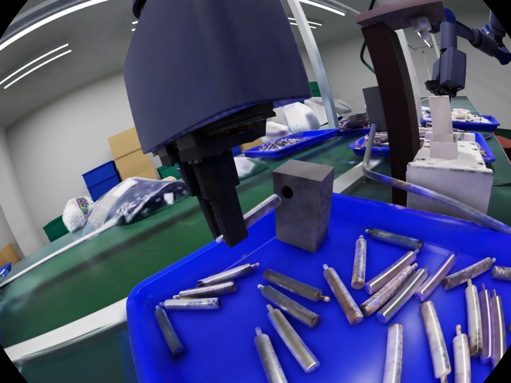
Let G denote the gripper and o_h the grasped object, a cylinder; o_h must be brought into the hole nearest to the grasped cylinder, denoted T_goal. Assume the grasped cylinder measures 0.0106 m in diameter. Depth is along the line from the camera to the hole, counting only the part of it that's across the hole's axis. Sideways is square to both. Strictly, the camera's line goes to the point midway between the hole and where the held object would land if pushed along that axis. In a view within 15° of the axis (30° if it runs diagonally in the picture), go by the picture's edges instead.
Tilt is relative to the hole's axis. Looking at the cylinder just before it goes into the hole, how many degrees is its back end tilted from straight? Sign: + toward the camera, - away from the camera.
-6°
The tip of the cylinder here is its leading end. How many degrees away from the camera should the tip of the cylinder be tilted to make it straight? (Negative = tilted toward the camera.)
6°
